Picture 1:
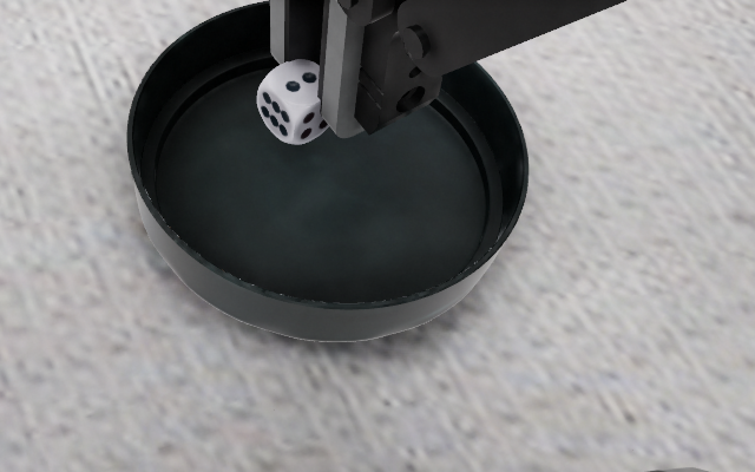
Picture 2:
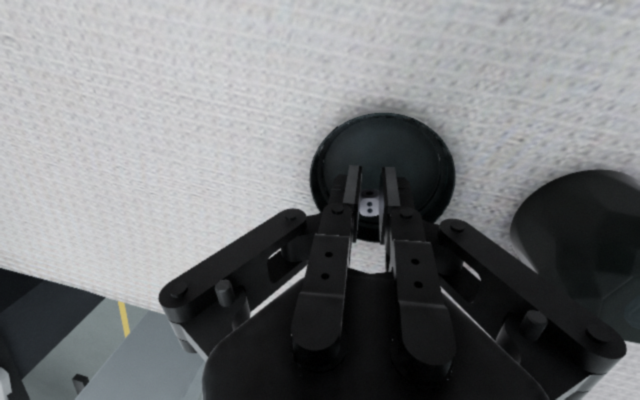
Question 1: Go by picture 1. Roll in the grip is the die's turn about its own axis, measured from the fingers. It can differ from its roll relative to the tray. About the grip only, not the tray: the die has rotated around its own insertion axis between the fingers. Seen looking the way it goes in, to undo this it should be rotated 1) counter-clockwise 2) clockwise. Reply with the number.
2
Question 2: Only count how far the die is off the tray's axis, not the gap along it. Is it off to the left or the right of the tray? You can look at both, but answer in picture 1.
left
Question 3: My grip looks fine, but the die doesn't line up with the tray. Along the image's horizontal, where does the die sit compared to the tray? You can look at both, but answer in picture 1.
To the left of it.
